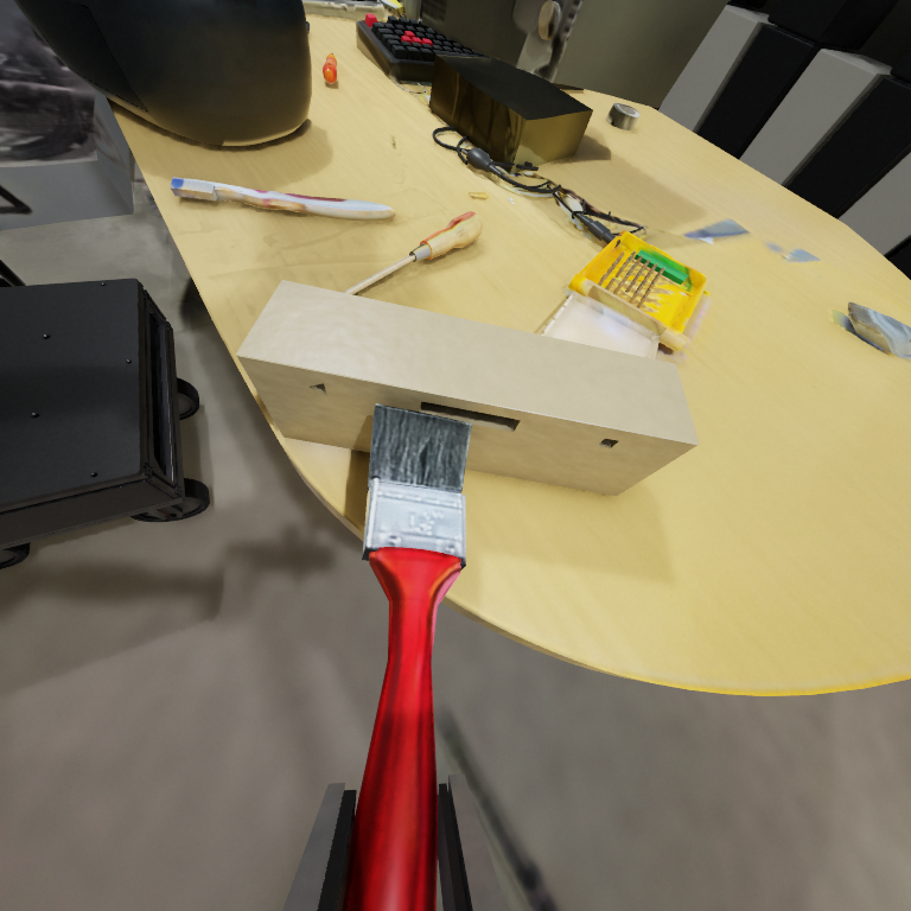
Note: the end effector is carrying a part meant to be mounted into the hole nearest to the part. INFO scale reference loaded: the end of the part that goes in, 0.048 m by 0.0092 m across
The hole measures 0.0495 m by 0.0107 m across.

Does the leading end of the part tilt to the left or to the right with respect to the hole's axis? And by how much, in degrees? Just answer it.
7° left

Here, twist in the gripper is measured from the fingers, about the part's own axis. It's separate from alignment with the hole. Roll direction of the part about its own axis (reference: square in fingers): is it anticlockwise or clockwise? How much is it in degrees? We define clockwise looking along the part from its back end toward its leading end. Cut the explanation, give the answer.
9° clockwise

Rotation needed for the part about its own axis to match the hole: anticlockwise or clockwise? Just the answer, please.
anticlockwise

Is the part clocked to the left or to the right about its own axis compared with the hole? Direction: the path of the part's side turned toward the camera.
right

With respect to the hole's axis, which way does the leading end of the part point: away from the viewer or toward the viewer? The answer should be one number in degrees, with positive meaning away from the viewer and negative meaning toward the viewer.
8

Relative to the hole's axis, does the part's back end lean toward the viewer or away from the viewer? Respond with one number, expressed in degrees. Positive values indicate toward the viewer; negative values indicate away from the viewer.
8
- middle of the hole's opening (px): [469, 417]
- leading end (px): [423, 419]
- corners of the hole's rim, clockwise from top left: [420, 401], [520, 420], [513, 431], [419, 414]
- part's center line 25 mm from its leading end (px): [421, 460]
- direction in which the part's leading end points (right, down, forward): [-0.02, -0.80, 0.60]
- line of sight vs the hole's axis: 54°
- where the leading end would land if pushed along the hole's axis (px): [425, 412]
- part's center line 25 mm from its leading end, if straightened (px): [414, 463]
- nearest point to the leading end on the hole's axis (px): [468, 424]
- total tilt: 11°
